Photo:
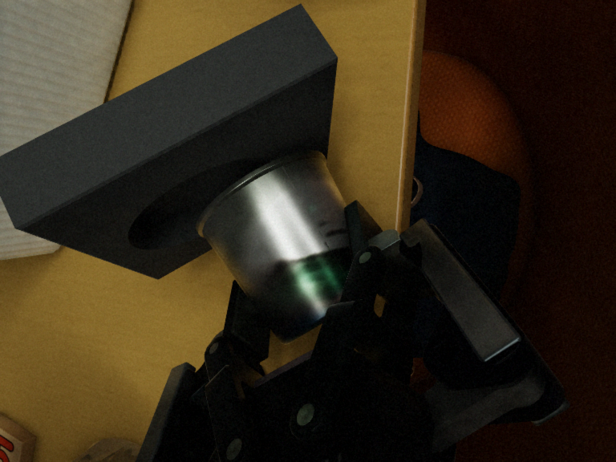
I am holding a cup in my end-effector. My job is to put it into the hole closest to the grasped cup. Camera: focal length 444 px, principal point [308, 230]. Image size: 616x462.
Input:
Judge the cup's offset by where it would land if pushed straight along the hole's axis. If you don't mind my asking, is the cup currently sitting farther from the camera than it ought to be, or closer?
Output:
farther
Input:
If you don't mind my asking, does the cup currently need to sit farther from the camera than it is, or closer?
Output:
closer
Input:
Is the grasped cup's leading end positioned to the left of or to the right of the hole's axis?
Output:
right
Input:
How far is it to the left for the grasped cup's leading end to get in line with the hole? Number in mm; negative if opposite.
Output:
23.9
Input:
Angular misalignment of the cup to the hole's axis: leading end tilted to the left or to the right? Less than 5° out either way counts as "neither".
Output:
neither
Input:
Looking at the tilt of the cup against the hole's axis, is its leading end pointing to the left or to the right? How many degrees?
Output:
left, 1°
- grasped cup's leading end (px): [262, 195]
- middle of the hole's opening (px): [206, 206]
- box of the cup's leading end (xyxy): [196, 150, 323, 235]
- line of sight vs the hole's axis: 70°
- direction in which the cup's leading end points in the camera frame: [-0.52, -0.83, 0.18]
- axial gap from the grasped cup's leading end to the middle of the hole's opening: 3.0 mm
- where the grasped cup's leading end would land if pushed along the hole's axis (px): [259, 190]
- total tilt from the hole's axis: 1°
